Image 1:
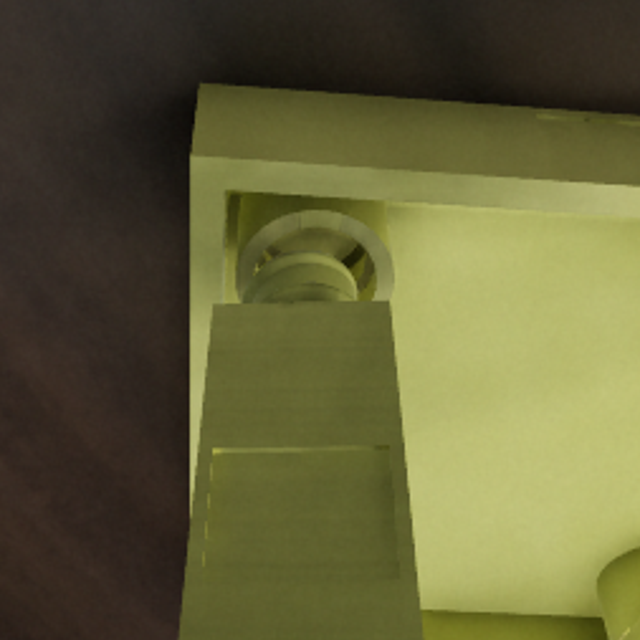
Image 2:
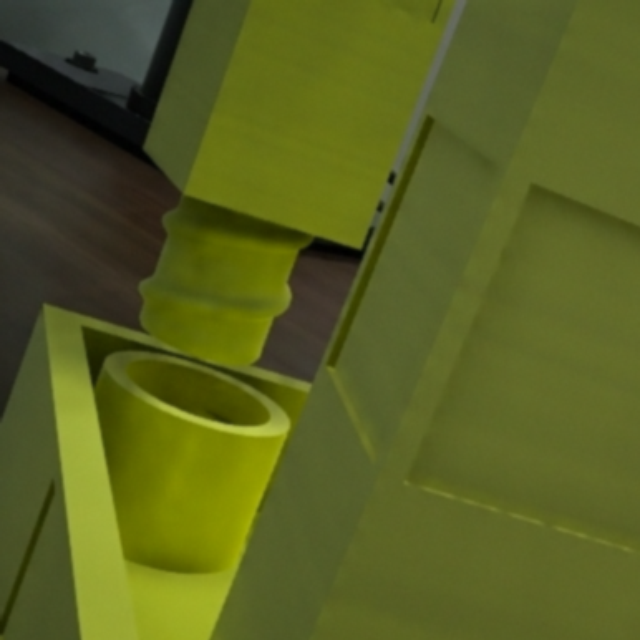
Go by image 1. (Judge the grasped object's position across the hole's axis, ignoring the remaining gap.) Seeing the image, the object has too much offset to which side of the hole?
The left
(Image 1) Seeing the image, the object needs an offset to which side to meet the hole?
The right
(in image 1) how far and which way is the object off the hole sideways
2.2 mm left
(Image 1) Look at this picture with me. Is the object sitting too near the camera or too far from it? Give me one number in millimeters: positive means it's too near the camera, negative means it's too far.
+2.8 mm
